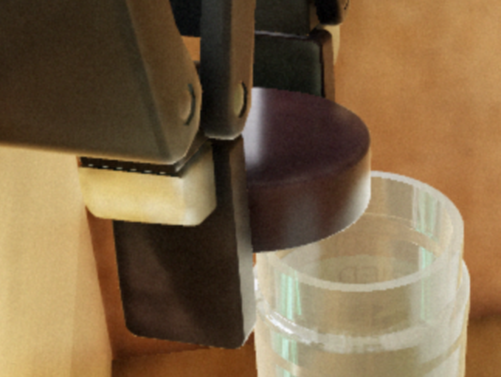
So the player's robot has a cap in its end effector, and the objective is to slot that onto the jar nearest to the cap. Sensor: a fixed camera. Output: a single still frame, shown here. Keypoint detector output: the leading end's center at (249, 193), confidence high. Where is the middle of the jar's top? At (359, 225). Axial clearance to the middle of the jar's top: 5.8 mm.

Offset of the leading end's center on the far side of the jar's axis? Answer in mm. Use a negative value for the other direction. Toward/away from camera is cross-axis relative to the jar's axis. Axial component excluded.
4
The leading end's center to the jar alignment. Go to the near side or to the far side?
near side
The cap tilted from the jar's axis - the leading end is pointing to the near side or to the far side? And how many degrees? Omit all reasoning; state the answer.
6° to the near side
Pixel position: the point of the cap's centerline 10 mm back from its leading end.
(248, 143)
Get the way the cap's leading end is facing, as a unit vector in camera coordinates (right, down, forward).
[-0.03, 0.89, 0.46]
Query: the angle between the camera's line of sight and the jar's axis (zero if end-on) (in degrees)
54
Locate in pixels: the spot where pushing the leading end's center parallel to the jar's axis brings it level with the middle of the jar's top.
(251, 218)
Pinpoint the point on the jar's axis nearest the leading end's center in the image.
(358, 199)
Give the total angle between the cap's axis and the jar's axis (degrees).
7
